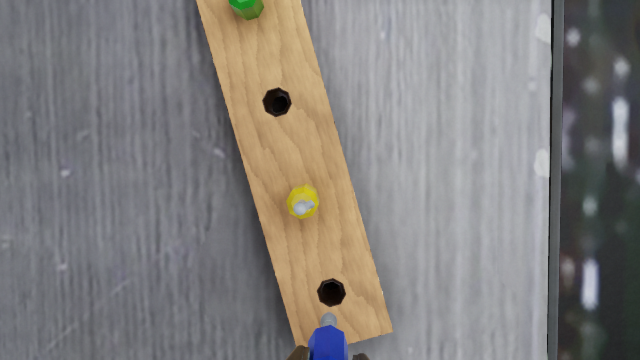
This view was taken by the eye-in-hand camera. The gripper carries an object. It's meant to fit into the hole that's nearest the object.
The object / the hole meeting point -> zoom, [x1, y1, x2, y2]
[280, 230, 410, 360]
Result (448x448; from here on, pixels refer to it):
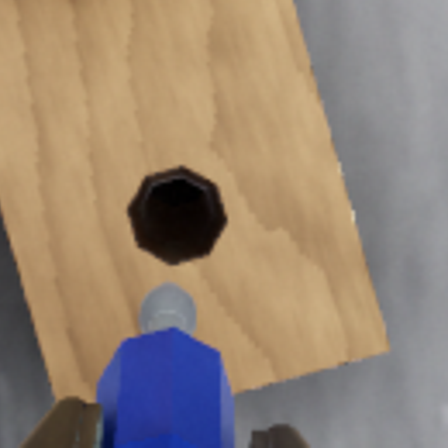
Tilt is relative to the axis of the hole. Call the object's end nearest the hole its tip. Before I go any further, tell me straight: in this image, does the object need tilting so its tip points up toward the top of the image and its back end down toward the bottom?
No
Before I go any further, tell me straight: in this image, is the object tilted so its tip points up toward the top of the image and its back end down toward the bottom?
Yes
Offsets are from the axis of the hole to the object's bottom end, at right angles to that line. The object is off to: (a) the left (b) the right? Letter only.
a
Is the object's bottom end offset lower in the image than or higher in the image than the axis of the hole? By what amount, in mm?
2.1 mm higher
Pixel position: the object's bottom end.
(168, 290)
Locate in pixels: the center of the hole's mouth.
(177, 216)
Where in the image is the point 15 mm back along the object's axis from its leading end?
(166, 375)
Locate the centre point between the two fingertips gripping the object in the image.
(163, 398)
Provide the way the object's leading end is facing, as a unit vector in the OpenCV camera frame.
[0.03, -0.20, 0.98]
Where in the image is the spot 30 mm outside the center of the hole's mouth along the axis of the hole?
(178, 305)
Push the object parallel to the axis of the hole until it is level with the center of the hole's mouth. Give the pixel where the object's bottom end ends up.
(168, 194)
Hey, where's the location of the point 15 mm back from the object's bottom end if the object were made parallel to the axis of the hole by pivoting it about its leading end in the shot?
(169, 347)
